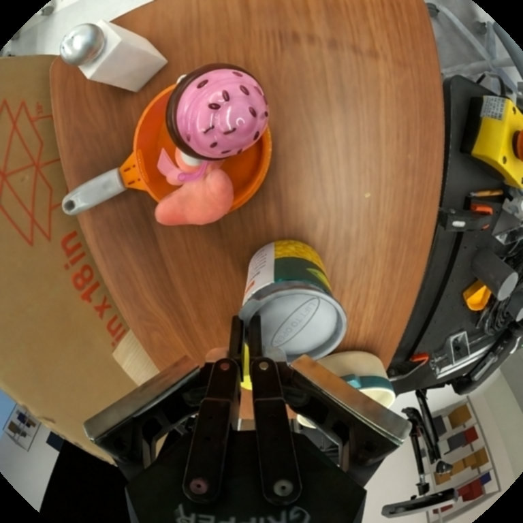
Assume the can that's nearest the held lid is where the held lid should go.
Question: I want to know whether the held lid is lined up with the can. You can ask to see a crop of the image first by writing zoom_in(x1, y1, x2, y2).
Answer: zoom_in(200, 200, 390, 390)
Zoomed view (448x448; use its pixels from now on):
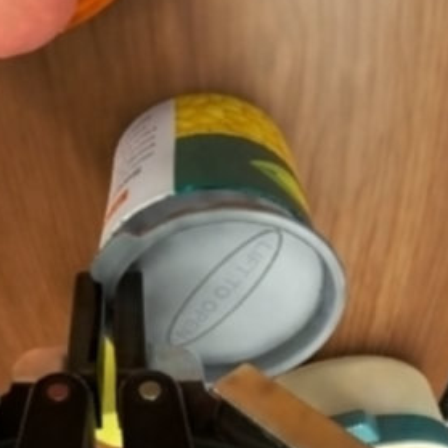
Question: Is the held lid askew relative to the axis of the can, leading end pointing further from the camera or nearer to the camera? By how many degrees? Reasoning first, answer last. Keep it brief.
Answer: If it were straight, the held lid would be seen about 46° from end-on
It's seen about 41° from end-on
Its rear end leans 46 - 41 = 5° nearer to the camera, so its leading end points further from the camera
Final answer: Further, 5°
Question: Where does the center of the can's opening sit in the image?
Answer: (210, 277)
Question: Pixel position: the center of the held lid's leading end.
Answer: (221, 291)
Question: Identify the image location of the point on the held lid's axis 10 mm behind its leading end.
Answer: (224, 315)
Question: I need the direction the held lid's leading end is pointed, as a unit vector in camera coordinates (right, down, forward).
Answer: [0.04, -0.42, 0.91]
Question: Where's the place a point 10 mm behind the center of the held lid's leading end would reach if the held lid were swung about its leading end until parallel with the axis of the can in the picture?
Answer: (223, 318)
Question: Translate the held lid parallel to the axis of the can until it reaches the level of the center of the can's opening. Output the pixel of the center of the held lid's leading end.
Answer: (220, 276)
